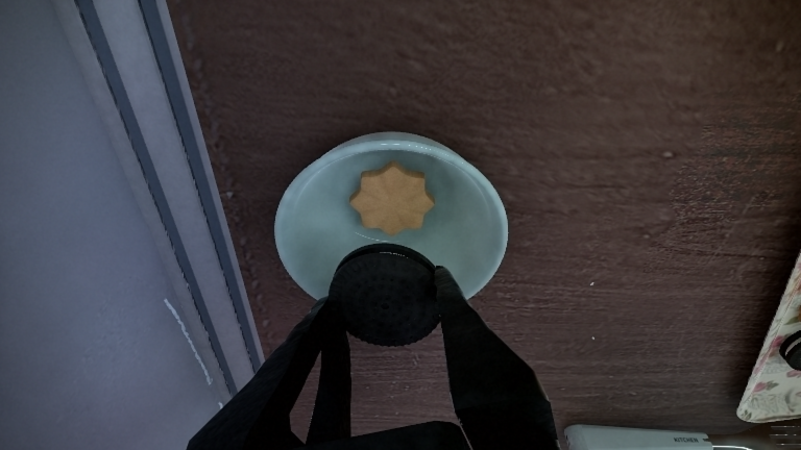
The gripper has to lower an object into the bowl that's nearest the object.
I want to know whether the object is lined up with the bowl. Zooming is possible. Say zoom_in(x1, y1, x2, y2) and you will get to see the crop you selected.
zoom_in(160, 40, 550, 430)
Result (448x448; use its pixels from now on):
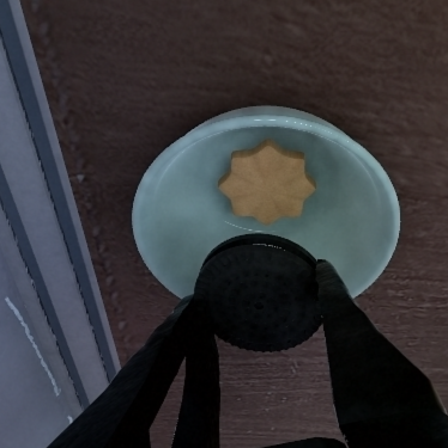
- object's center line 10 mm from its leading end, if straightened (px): [262, 306]
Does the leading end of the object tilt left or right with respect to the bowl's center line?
right
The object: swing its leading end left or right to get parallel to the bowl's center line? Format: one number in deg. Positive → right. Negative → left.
-6
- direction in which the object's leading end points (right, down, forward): [0.09, -0.51, 0.86]
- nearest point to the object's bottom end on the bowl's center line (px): [265, 284]
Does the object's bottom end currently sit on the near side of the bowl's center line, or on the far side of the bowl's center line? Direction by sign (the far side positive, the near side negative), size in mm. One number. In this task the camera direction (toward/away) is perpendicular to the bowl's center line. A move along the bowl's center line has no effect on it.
0.4
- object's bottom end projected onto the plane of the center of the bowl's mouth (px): [263, 239]
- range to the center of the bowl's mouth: 19.0 cm
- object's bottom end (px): [262, 285]
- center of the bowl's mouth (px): [266, 238]
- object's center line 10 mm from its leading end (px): [259, 303]
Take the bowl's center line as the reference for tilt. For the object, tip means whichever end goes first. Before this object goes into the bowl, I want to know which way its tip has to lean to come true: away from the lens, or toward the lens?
Toward the lens
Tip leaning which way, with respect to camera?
Away from the camera.
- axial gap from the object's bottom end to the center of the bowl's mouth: 25.0 mm
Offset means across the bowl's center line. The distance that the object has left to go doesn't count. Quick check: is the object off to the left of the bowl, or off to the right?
It's off to the left.
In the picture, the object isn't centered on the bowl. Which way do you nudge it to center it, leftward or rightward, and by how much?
Rightward, 1.1 mm
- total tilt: 9°
